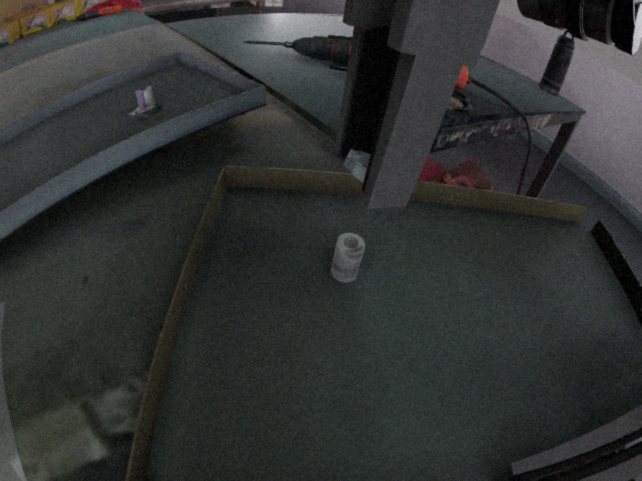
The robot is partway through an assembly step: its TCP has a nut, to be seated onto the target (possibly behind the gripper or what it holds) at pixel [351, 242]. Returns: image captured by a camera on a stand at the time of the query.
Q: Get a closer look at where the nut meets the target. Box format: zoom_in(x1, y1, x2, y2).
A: zoom_in(260, 130, 430, 300)
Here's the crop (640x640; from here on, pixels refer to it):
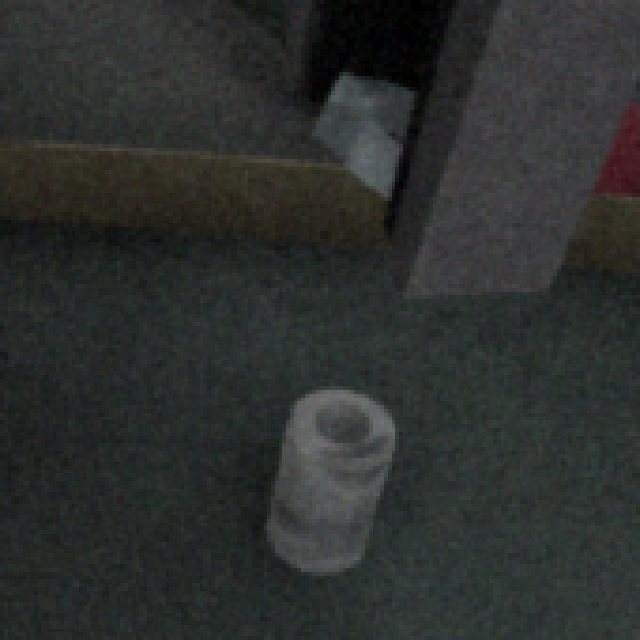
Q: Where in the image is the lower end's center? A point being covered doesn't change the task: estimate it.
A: (404, 164)
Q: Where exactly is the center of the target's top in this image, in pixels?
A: (343, 424)
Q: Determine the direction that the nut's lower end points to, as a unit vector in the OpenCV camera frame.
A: [-0.41, 0.70, 0.59]
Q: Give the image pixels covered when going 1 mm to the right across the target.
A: 10.0
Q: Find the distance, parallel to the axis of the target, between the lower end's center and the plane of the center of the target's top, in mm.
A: 28 mm
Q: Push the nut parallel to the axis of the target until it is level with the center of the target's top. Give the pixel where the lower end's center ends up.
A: (352, 391)
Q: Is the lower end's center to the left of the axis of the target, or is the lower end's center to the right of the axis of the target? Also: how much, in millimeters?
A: 0 mm
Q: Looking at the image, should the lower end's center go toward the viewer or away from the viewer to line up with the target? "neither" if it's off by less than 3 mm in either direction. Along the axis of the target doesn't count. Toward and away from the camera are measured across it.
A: toward
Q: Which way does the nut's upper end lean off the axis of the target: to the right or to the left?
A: right
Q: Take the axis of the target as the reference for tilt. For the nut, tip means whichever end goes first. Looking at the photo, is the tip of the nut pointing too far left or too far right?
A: It's pointing too far left.
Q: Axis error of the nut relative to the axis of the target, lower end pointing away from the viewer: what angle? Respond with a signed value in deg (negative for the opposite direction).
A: -10
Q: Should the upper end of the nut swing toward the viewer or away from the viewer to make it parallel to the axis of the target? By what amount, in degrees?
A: 10° toward
